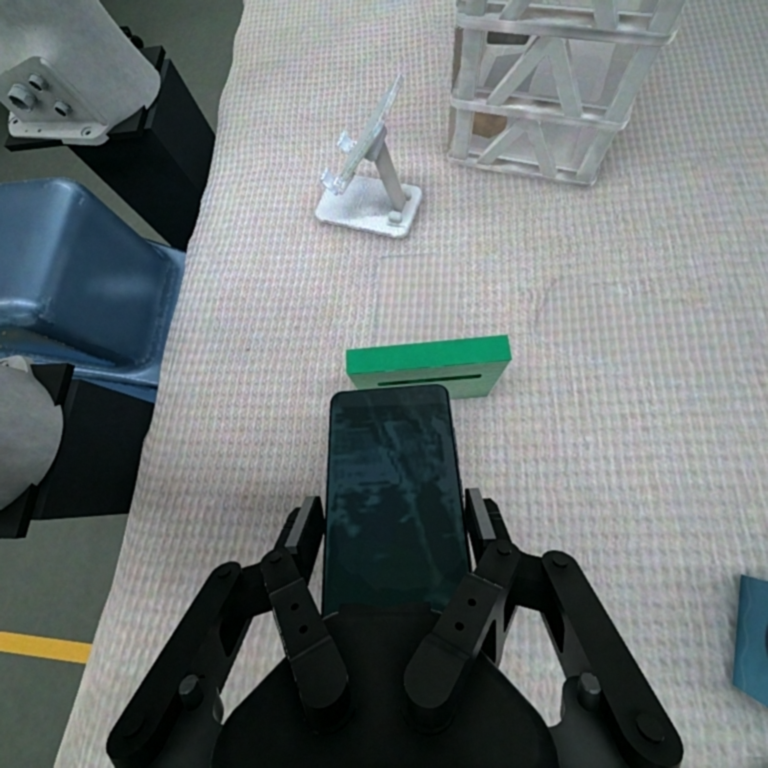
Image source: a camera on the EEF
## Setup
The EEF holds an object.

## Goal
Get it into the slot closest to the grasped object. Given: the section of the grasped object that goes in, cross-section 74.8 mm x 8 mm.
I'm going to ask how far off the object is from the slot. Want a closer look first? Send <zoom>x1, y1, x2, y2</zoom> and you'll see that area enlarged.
<zoom>250, 300, 590, 640</zoom>
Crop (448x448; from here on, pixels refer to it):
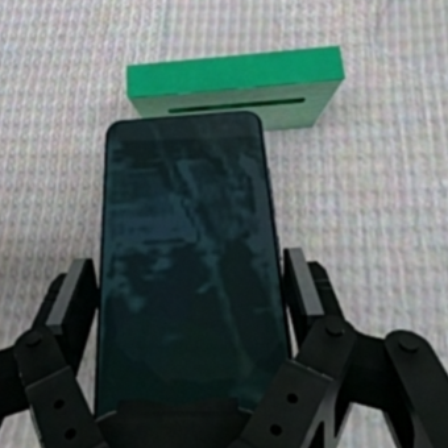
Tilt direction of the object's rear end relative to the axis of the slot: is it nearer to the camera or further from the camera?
nearer
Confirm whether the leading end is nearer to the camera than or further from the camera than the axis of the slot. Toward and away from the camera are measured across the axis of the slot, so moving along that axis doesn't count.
nearer
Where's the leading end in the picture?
[182, 116]
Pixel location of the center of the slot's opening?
[235, 105]
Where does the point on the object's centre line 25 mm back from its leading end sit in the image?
[184, 165]
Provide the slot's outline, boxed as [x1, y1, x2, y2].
[167, 97, 306, 113]
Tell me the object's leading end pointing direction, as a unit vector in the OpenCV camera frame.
[-0.03, -0.89, 0.46]
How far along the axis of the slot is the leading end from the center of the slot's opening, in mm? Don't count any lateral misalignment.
13.7 mm
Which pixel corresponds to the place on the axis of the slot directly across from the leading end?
[238, 129]
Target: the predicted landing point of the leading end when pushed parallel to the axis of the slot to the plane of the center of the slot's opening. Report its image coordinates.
[181, 89]
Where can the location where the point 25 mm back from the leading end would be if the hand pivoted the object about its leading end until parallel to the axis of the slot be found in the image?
[185, 167]
